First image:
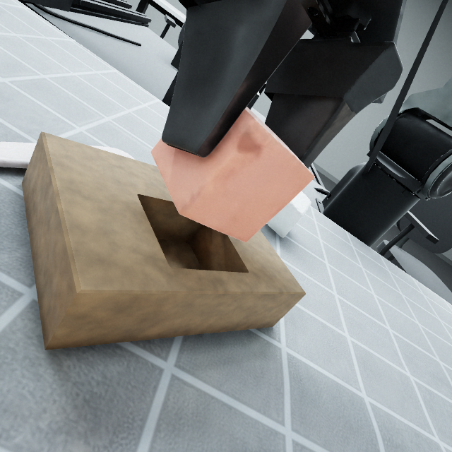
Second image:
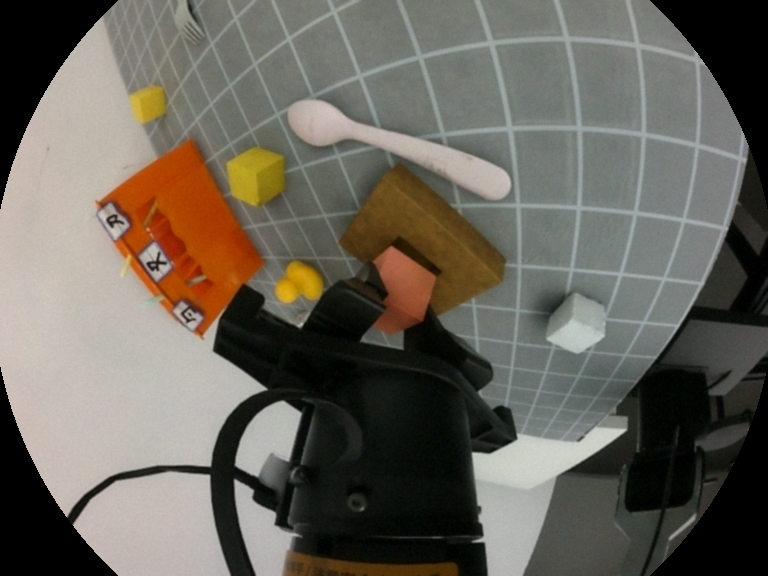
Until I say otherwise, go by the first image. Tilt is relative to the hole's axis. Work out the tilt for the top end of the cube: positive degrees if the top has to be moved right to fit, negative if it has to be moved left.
-8°

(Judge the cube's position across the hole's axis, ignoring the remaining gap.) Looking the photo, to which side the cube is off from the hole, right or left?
Left

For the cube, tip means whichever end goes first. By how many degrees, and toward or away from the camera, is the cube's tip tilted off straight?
6 degrees, toward the camera.

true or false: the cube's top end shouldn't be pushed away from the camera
true

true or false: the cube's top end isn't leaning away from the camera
false
